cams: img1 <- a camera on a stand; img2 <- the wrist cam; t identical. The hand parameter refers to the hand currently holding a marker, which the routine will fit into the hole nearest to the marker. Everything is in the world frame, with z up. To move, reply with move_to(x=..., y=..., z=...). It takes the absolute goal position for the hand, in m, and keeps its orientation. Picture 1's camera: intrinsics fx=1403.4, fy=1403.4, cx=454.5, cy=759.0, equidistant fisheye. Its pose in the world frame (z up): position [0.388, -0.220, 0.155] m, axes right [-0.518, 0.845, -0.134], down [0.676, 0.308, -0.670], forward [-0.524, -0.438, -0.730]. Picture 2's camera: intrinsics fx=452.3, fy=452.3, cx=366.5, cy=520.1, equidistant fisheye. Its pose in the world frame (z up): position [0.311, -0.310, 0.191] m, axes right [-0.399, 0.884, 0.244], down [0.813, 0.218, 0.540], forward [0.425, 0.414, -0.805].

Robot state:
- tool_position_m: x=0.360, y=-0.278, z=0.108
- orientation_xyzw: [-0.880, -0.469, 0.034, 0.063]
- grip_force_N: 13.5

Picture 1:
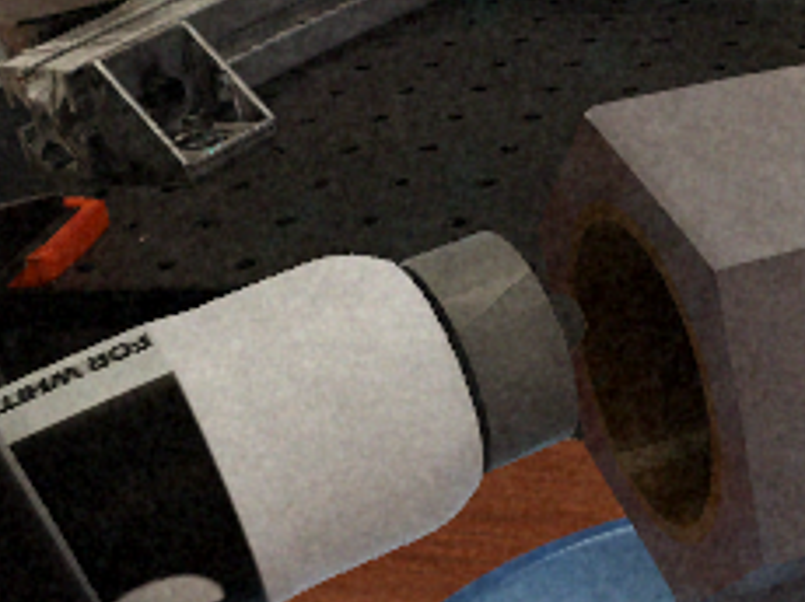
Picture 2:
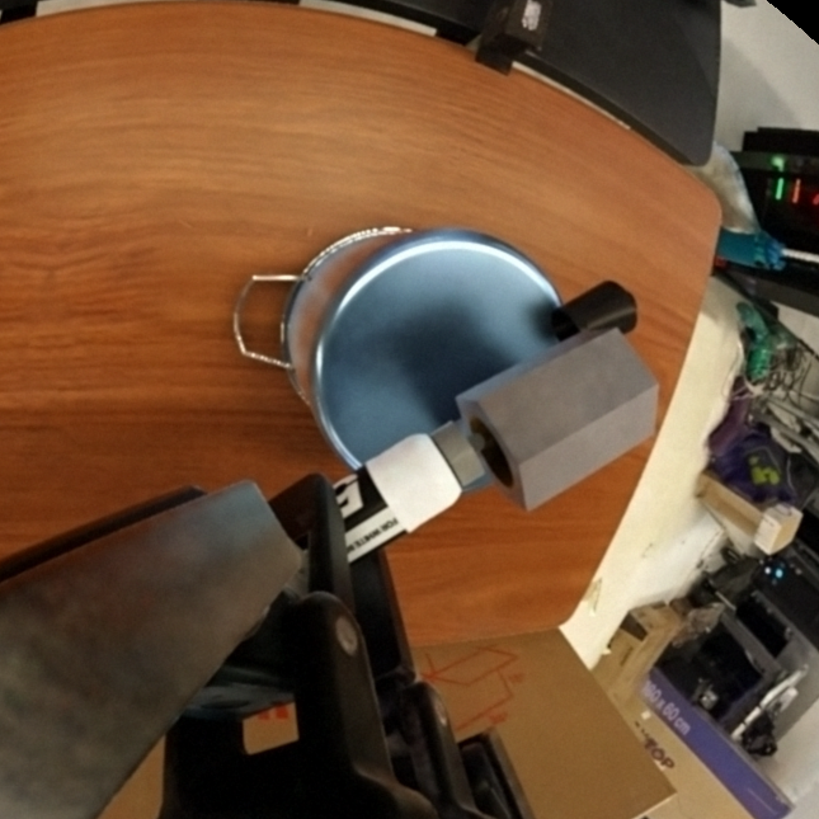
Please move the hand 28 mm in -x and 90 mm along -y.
move_to(x=0.332, y=-0.368, z=0.108)

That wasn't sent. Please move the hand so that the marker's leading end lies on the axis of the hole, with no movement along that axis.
move_to(x=0.363, y=-0.274, z=0.106)
